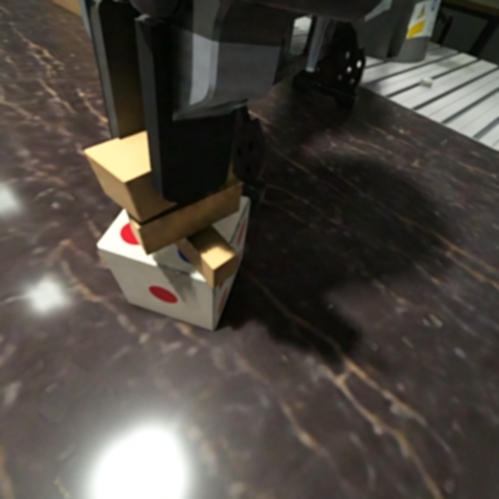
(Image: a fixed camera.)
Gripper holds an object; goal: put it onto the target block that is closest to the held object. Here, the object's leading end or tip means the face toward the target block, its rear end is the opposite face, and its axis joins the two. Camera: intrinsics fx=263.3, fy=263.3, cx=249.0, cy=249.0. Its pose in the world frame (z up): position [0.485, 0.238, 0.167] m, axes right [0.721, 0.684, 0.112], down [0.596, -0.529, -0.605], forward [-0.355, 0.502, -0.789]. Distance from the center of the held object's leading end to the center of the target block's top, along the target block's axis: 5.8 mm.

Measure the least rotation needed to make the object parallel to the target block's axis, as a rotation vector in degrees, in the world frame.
[-3, 2, 0]
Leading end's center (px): x=172, y=183
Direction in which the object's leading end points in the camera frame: [-0.05, 0.59, 0.80]
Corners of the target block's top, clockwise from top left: x=119, y=203, x=224, y=164, x=244, y=182, x=138, y=228
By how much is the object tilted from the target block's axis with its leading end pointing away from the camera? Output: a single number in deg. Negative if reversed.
0
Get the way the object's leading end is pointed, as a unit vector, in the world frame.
[0.03, 0.05, -1.00]
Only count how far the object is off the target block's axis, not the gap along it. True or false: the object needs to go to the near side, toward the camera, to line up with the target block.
False
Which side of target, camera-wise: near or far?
Near.
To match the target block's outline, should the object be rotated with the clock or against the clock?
with
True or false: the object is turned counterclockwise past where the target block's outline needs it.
True
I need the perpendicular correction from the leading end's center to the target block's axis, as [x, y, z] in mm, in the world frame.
[0.7, 4.7, 0.0]
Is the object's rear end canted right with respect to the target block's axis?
No
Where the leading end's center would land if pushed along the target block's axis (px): x=174, y=196
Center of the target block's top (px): x=186, y=192
